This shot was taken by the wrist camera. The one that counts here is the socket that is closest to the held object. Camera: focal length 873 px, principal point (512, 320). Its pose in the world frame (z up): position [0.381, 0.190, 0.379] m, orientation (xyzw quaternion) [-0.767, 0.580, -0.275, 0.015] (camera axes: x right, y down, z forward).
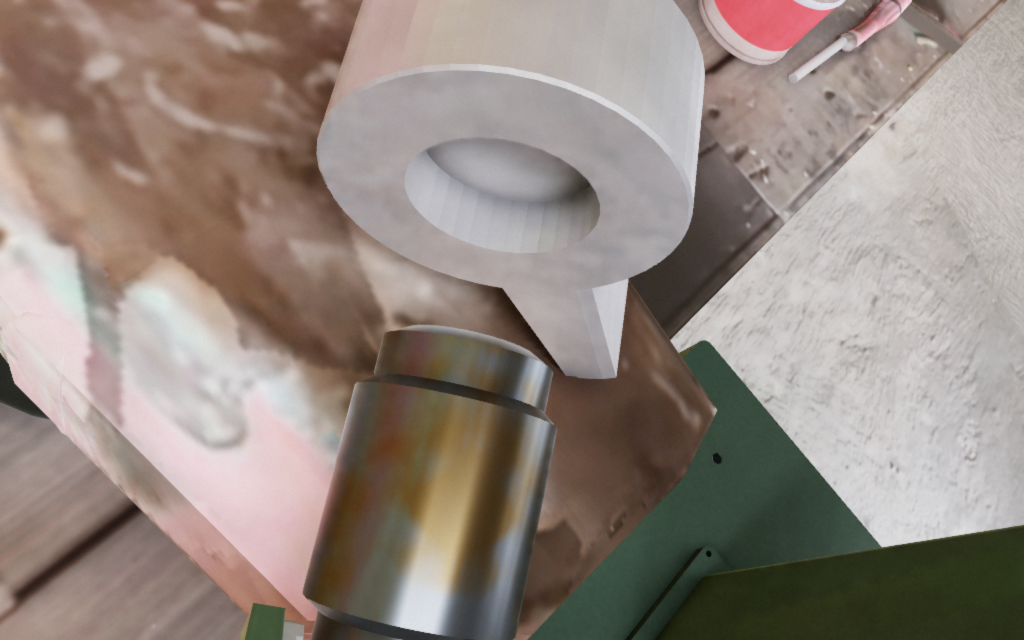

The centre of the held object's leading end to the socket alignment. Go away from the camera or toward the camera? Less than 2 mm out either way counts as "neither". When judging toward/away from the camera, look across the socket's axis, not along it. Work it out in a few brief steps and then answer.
Leading end at (470, 343), socket at (501, 200)
Gap along the axis ≈ 26.0 mm
Pushed straight in, it lands at (497, 215)
Its miss has a component of 14.7 px away from the camera
Scale that way ≈ 3.06 px/mm
Offset = 14.7 / 3.06 = 4.8 mm
So: Toward
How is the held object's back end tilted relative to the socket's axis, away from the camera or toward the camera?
Away
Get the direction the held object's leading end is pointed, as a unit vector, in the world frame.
[0.97, 0.06, 0.23]
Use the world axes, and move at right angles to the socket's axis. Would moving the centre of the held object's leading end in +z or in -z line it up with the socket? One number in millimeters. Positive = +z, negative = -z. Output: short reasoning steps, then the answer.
Move right ≈ 0.2 mm, along [0.01, -0.96, 0.29]
Move away from the camera ≈ -4.8 mm, along [0.00, -0.29, -0.96]
z: 0.2 × 0.29 + -4.8 × -0.96 = 4.7 mm
So: 4.7
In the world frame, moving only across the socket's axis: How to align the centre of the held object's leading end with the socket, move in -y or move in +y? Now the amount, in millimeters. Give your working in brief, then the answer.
Move right ≈ 0.2 mm, along [0.01, -0.96, 0.29]
Move away from the camera ≈ -4.8 mm, along [0.00, -0.29, -0.96]
y: 0.2 × -0.96 + -4.8 × -0.29 = 1.2 mm
So: 1.2 mm +y
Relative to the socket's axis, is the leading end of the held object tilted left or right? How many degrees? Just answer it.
1° right
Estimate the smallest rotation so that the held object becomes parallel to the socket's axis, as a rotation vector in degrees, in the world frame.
[0, 13, -3]
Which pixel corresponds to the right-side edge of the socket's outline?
(598, 221)
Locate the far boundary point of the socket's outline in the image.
(491, 249)
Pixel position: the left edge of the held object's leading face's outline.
(391, 326)
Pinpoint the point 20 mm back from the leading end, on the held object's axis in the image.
(444, 461)
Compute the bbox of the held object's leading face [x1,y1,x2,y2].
[392, 319, 549, 365]
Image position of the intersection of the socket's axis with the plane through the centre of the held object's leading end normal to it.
(474, 332)
